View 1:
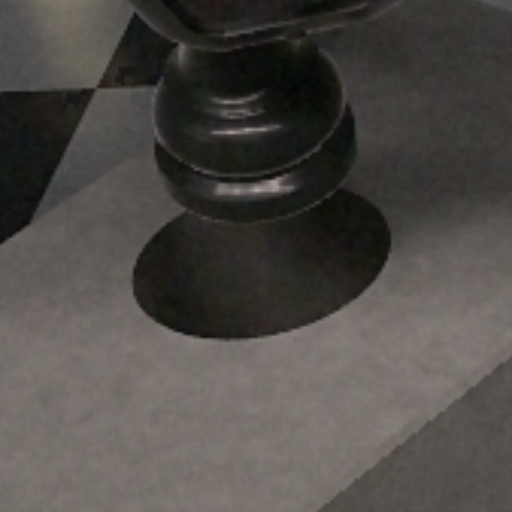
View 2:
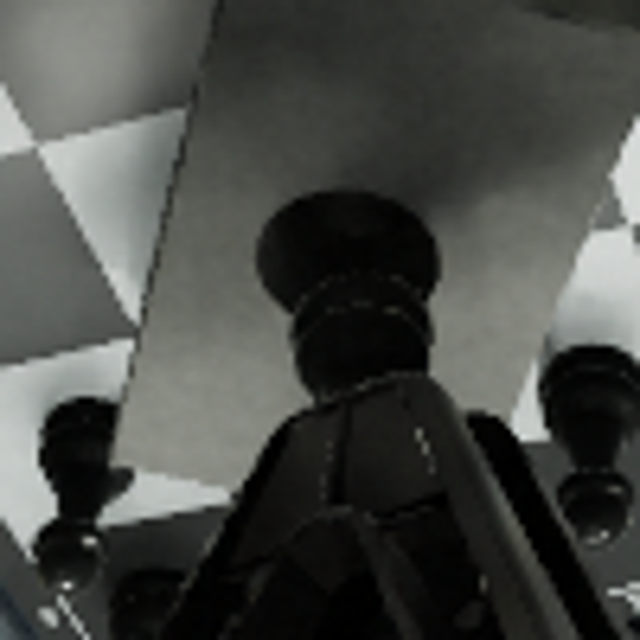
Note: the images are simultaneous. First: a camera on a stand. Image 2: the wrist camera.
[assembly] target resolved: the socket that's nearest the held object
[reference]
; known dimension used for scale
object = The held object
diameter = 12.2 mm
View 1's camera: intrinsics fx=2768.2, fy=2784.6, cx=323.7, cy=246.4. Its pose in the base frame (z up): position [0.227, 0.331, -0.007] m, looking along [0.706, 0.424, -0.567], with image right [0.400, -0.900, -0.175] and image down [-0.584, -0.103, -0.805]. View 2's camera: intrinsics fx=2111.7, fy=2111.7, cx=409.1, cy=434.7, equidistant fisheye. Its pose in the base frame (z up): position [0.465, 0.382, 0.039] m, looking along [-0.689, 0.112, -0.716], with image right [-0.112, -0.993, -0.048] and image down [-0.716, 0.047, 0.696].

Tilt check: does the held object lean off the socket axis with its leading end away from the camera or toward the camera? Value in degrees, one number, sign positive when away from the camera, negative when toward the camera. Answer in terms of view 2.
-3.2
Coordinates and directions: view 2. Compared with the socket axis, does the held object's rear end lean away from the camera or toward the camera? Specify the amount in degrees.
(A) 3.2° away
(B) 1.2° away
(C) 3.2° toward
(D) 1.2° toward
A
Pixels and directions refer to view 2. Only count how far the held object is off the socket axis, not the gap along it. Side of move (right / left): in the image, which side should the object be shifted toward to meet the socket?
Left
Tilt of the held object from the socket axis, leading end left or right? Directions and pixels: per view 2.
left
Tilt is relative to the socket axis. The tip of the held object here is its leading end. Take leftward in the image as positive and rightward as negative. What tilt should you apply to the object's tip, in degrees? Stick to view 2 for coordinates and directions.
-5.3°
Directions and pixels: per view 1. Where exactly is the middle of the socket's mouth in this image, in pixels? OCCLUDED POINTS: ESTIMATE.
(260,258)
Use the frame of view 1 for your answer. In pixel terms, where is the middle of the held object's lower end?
(259,161)
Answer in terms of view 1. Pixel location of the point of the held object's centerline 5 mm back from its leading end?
(247,96)
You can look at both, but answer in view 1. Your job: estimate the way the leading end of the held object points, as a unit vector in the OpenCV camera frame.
[0.13, 0.75, 0.65]
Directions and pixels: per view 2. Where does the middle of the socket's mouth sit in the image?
(347,262)
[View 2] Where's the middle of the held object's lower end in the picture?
(361,321)
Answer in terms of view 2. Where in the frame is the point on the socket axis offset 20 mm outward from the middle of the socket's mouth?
(330,418)
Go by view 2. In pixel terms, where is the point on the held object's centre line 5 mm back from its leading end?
(362,363)
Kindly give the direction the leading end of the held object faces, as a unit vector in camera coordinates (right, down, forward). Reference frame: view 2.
[-0.04, -0.74, 0.67]
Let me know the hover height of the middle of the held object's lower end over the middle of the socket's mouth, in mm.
7.7
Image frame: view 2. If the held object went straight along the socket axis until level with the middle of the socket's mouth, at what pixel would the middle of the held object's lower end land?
(367,264)
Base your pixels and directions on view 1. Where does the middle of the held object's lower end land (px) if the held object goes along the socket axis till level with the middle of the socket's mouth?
(283,264)
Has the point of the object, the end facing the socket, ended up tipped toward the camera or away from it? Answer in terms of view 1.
Away from it
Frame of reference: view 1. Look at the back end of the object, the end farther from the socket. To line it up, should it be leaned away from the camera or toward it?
Away
